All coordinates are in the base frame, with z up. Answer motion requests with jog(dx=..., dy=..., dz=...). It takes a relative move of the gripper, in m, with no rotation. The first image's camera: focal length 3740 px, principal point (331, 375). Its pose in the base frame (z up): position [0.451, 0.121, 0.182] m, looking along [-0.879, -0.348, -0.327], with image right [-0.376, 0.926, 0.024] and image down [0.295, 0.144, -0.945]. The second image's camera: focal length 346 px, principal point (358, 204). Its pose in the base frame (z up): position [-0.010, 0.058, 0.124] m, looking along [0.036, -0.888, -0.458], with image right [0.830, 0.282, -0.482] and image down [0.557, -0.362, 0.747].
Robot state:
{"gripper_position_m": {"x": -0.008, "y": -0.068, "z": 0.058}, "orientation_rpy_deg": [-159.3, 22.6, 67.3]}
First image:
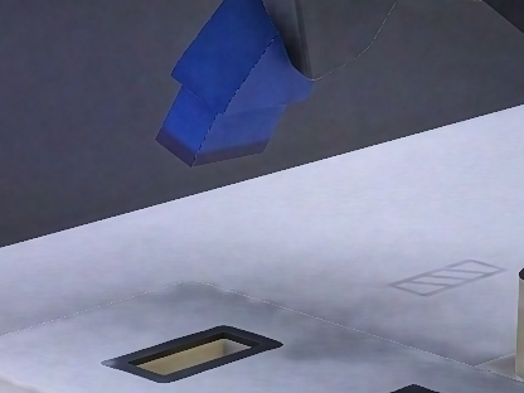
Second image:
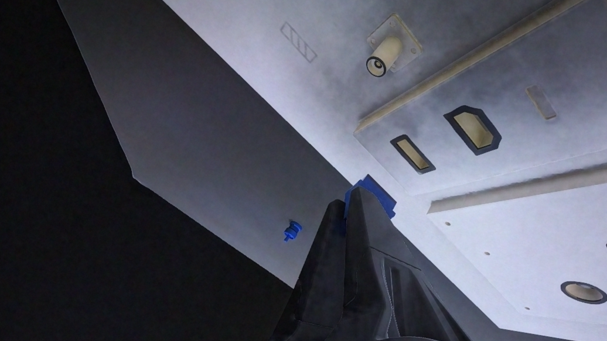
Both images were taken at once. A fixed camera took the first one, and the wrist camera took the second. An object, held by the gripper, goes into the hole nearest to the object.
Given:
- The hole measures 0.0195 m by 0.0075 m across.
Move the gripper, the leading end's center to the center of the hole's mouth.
jog(dx=0.005, dy=0.000, dz=-0.028)

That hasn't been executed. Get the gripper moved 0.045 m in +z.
jog(dx=0.000, dy=0.000, dz=0.045)
